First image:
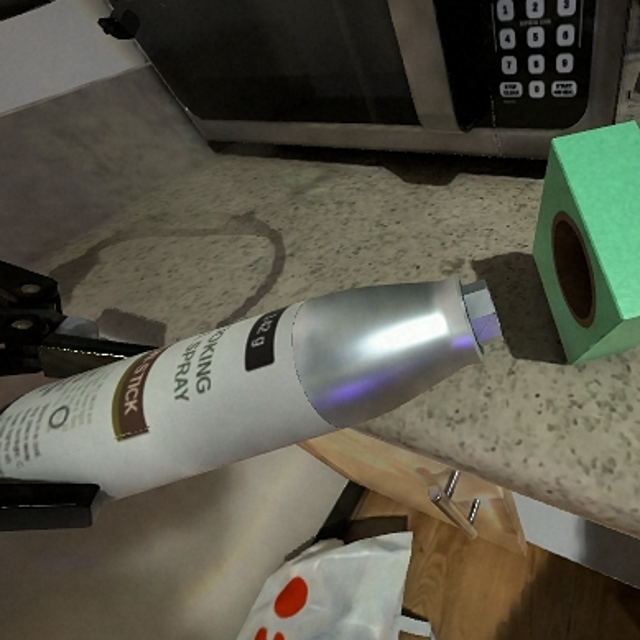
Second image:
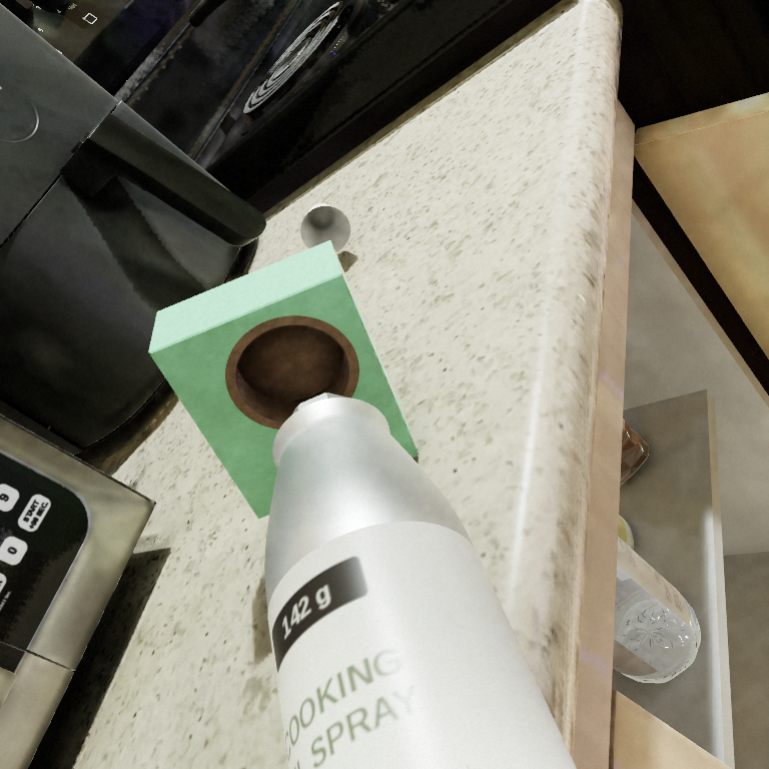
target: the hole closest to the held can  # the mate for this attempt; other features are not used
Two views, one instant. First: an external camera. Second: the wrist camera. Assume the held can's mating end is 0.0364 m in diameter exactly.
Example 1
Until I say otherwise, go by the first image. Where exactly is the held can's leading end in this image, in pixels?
(494, 309)

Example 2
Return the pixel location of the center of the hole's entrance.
(570, 270)

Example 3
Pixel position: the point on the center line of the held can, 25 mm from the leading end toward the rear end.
(433, 328)

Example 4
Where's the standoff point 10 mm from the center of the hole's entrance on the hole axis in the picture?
(546, 276)

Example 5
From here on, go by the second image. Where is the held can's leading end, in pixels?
(325, 424)

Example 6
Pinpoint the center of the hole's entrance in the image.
(293, 375)

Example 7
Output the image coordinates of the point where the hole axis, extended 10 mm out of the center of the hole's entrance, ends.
(295, 390)

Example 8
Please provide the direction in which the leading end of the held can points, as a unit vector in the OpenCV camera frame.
[-0.25, -0.58, 0.77]

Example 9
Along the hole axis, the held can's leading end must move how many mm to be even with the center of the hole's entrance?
33.5 mm

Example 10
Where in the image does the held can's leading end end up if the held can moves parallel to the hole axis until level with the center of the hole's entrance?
(315, 370)

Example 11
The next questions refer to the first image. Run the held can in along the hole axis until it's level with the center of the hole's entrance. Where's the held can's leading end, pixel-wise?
(576, 289)

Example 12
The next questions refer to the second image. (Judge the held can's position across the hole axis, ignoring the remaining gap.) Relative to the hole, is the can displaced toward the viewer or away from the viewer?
Toward the viewer

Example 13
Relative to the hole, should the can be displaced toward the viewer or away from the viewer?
Away from the viewer

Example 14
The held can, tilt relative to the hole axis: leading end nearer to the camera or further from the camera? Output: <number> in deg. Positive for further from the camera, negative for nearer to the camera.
-5

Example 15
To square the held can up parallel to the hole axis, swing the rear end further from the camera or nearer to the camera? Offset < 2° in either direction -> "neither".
nearer

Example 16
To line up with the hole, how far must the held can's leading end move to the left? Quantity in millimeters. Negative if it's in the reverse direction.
7.8

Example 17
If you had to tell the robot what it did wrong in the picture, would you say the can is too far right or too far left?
I'd say it's too far right.

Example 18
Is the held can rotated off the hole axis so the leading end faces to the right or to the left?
left
